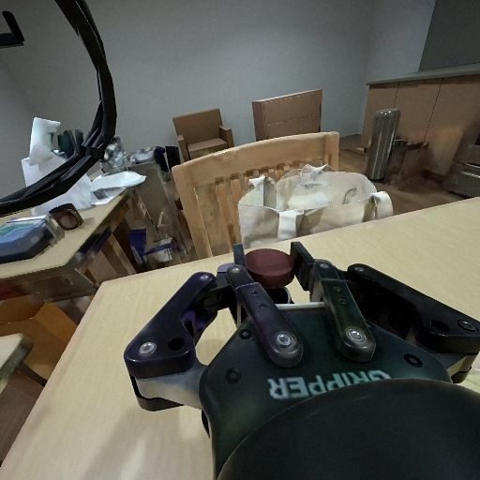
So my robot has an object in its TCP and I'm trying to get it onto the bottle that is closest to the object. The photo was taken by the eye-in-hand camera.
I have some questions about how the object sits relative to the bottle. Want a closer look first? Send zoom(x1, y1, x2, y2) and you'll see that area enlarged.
zoom(230, 240, 330, 340)
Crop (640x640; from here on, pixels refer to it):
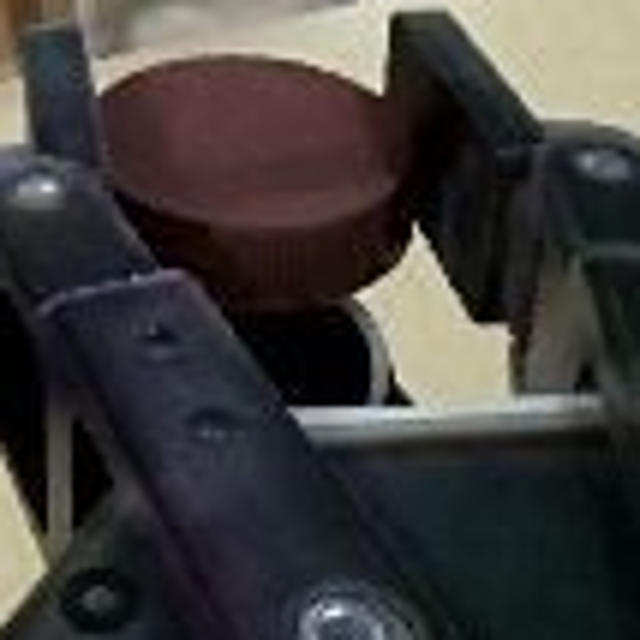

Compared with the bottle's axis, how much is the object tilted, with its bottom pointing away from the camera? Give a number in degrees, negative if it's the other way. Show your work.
If it were straight, the object would be seen about 46° from end-on
It's seen about 56° from end-on
Its back end leans 56 - 46 = 10° farther from the camera, so its bottom points closer to the camera
So: -10

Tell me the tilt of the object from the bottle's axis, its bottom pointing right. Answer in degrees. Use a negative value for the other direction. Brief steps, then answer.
Bottom at [241, 205]
10 mm back along its center line: [245, 135]
If it were straight, that would be at [233, 144]
The difference has a component of 12.2 px right
At about 8.39 px/mm, that's 12.2 / 8.39 = 1.5 mm
Its back end leans asin(1.5 / 10) = 9° that way, so its bottom points left
So: -9

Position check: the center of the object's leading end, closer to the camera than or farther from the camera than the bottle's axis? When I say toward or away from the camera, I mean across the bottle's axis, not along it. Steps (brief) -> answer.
Bottom at [241, 205], bottle at [250, 361]
Gap along the axis ≈ 21.5 mm
Pushed straight on, it lands at [255, 322]
Its miss has a component of 38.1 px farther from the camera
Scale that way ≈ 6.03 px/mm
Offset = 38.1 / 6.03 = 6.3 mm
So: Farther

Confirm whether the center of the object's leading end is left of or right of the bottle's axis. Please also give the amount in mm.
Right, 1.3 mm

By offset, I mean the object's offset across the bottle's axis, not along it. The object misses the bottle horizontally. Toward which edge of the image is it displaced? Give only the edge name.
right

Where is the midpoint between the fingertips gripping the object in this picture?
[227, 85]

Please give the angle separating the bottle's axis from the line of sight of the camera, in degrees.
40°

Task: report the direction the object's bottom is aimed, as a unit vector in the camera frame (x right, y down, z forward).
[0.01, 0.90, 0.43]

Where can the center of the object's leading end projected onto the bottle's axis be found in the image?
[235, 243]
